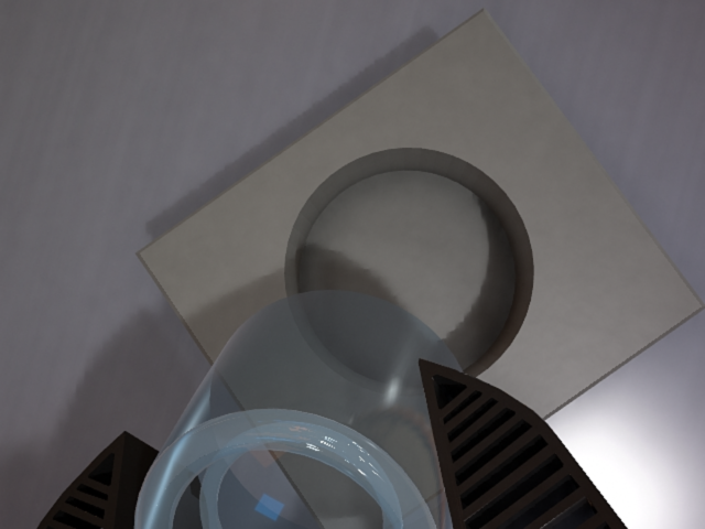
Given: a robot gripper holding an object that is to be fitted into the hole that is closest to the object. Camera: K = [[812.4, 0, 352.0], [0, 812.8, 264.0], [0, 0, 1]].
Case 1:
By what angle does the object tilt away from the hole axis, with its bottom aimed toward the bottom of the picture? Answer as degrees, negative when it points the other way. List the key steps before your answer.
Bottom at (338, 418)
30 mm back along its center line: (302, 508)
If it were straight, that would be at (324, 443)
The difference has a component of 68.6 px toward the bottom of the picture
At about 6.79 px/mm, that's 68.6 / 6.79 = 10.1 mm
Its top leans asin(10.1 / 30) = 20° that way, so its bottom points toward the top of the picture
Answer: -20
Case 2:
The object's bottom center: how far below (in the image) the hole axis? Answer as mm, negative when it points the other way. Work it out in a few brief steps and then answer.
Bottom at (338, 418), hole at (408, 270)
Gap along the axis ≈ 15.9 mm
Pushed straight in, it lands at (344, 408)
Its miss has a component of 137.7 px toward the bottom of the picture
Scale that way ≈ 4.88 px/mm
Offset = 137.7 / 4.88 = 28.2 mm
Answer: 28.2
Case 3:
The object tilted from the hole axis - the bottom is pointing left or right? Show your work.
Bottom at (338, 418)
30 mm back along its center line: (302, 508)
If it were straight, that would be at (324, 443)
The difference has a component of 23.0 px left
At about 6.66 px/mm, that's 23.0 / 6.66 = 3.5 mm
Its top leans asin(3.5 / 30) = 7° that way, so its bottom points right
Answer: right
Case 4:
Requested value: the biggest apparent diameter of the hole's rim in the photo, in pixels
250
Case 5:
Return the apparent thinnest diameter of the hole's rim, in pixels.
247
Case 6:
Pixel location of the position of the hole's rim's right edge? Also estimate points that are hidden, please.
(534, 270)
